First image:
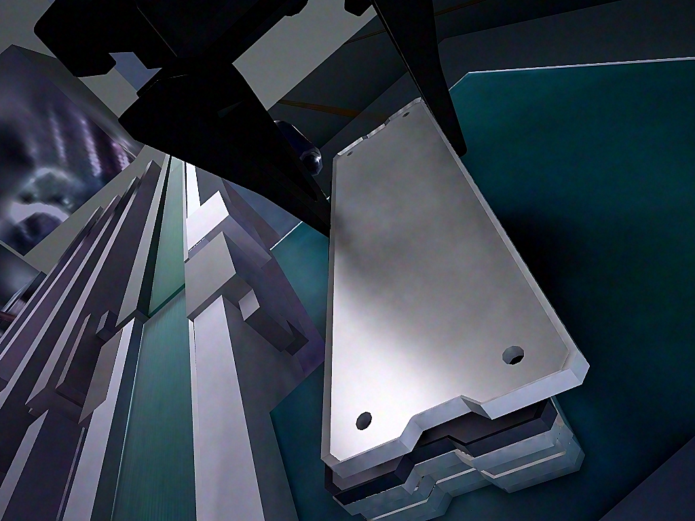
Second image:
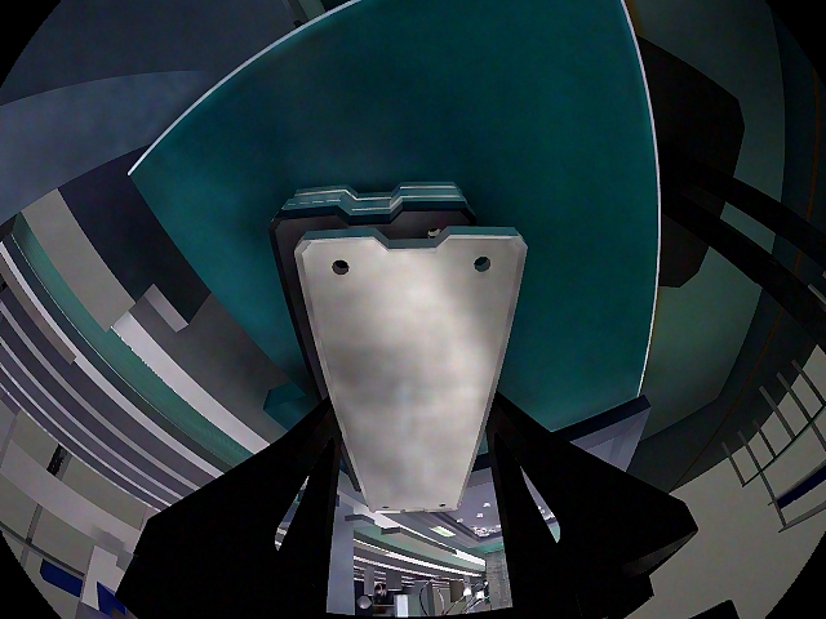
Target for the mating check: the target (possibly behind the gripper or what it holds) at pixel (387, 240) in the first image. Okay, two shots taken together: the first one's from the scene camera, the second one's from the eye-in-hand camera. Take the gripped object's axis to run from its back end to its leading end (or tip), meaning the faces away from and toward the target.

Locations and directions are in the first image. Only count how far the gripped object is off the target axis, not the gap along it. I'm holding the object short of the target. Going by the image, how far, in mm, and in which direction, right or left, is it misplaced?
9 mm, right
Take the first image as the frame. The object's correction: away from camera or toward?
Away from the camera.
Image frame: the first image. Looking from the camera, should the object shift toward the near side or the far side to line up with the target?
Far side
